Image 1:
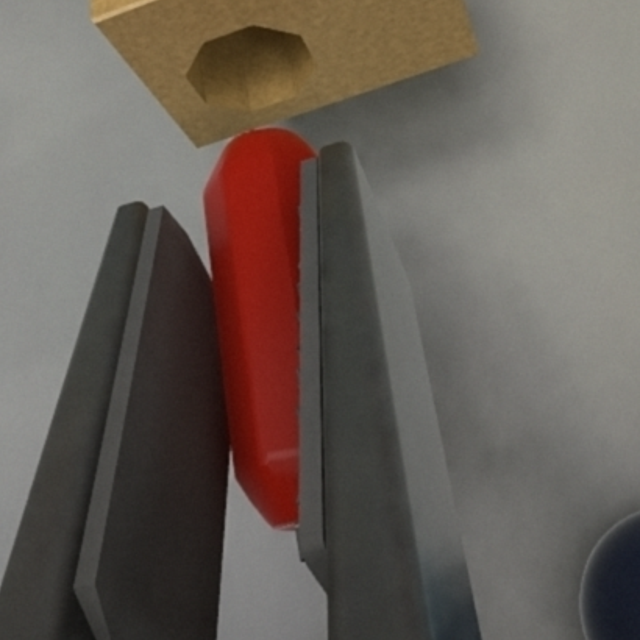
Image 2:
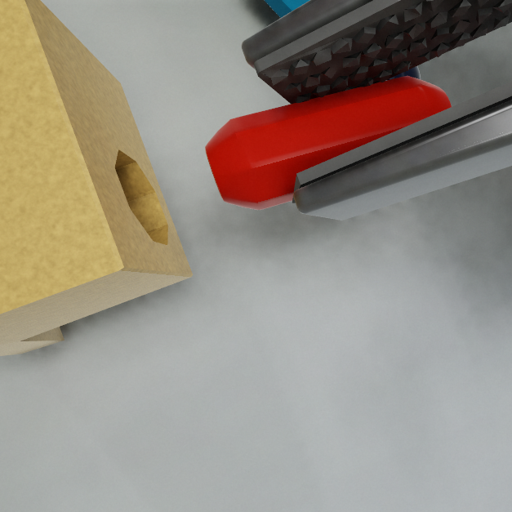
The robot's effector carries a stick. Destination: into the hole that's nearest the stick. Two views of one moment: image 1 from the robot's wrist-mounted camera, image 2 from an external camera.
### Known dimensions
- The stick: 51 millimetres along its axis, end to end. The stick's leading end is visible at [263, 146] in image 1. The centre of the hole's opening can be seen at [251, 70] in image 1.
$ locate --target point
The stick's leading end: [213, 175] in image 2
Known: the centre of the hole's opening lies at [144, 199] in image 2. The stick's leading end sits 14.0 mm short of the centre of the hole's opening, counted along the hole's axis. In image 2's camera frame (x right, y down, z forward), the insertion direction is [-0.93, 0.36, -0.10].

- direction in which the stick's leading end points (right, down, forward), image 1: [-0.13, -0.88, 0.45]
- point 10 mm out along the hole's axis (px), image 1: [259, 124]
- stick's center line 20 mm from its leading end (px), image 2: [310, 148]

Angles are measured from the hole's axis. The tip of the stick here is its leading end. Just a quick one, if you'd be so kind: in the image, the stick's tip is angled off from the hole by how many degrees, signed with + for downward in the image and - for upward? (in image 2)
-4°

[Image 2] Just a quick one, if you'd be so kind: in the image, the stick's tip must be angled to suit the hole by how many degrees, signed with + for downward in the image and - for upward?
+4°

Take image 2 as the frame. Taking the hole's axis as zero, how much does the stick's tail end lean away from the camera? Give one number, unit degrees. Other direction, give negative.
5

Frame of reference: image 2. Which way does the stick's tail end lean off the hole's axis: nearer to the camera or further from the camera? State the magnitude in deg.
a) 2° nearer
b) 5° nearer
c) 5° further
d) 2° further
c
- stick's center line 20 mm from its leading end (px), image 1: [283, 279]
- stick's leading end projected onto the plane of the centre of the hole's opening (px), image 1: [251, 70]

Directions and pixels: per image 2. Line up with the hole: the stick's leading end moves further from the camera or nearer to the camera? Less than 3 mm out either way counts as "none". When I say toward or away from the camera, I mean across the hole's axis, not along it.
none
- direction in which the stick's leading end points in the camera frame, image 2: [-0.93, 0.31, -0.21]
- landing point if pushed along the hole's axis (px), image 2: [144, 199]
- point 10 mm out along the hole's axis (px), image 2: [194, 181]

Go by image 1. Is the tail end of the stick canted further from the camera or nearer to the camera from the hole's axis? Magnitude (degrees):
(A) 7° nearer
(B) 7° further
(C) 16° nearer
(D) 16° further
B

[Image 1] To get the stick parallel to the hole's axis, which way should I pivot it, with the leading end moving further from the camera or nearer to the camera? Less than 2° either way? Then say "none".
further
